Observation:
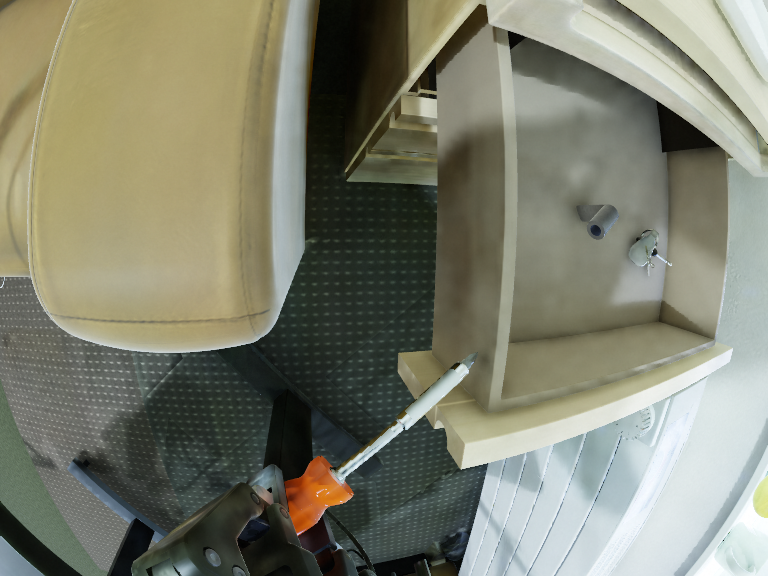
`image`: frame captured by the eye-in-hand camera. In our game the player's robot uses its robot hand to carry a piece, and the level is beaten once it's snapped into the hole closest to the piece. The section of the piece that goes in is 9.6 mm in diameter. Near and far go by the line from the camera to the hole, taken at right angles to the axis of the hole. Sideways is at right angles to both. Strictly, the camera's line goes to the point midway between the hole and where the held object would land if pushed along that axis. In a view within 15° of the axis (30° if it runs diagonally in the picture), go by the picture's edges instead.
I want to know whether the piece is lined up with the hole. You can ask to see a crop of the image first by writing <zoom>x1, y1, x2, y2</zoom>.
<zoom>390, 160, 640, 410</zoom>
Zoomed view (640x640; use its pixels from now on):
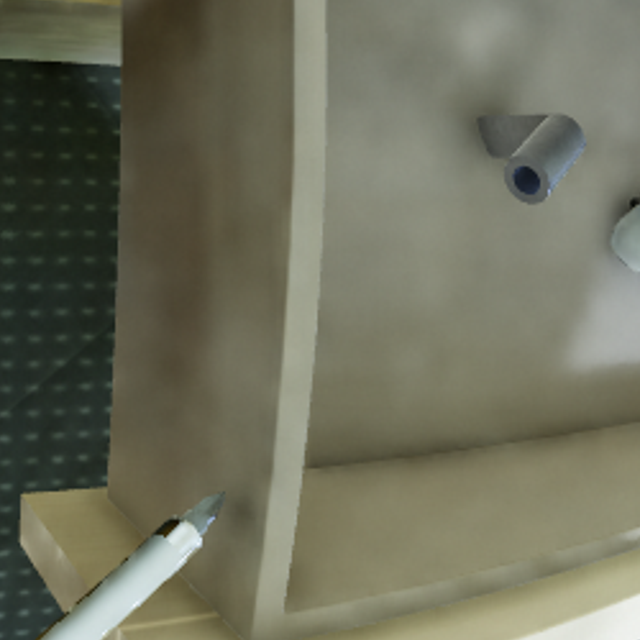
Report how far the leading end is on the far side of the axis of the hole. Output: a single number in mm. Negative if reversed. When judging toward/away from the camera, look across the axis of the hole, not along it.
2.0
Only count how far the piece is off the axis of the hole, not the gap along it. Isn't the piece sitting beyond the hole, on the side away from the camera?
Yes
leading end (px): (225, 493)
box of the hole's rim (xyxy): [512, 165, 540, 194]
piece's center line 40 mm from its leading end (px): (98, 613)
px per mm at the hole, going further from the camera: 2.4
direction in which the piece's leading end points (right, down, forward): [0.76, -0.57, 0.31]
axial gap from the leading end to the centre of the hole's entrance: 149.5 mm
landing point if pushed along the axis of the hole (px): (523, 183)
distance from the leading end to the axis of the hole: 2.0 mm
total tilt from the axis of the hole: 1°
